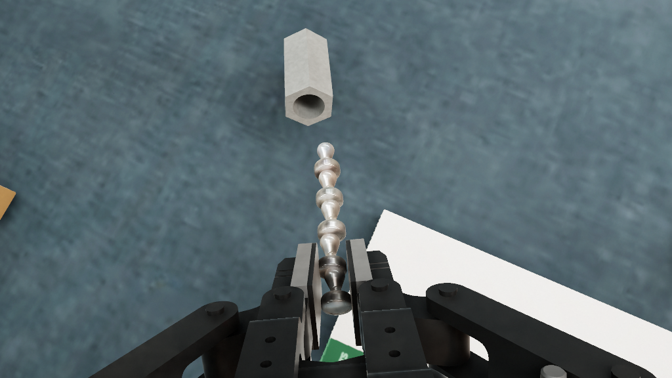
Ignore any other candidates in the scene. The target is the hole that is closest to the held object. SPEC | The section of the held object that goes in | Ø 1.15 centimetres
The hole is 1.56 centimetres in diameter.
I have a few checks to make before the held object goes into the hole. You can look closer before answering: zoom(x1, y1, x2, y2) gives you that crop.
zoom(230, 30, 410, 210)
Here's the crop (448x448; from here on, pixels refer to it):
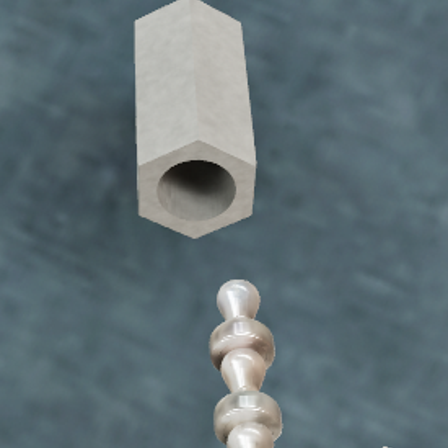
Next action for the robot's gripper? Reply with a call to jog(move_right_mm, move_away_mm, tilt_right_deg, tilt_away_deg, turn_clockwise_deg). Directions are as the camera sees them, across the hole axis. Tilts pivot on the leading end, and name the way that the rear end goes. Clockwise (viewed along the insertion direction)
jog(-6.2, -0.1, 1, 0, 0)
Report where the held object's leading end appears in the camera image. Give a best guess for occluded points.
(237, 289)
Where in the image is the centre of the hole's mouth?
(196, 191)
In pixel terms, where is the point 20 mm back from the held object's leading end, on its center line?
(243, 375)
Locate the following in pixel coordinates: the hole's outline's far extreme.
(199, 220)
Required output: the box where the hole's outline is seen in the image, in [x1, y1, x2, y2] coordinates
[156, 160, 235, 220]
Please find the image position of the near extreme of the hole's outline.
(193, 160)
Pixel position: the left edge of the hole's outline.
(156, 194)
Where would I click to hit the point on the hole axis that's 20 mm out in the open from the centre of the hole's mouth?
(201, 265)
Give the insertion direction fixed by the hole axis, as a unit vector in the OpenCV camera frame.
[-0.08, -0.78, 0.62]
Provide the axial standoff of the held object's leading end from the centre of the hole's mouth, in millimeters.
26.5
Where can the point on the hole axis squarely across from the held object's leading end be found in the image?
(203, 291)
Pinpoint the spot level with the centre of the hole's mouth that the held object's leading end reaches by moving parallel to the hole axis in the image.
(228, 189)
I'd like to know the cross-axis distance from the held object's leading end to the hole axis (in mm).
6.2
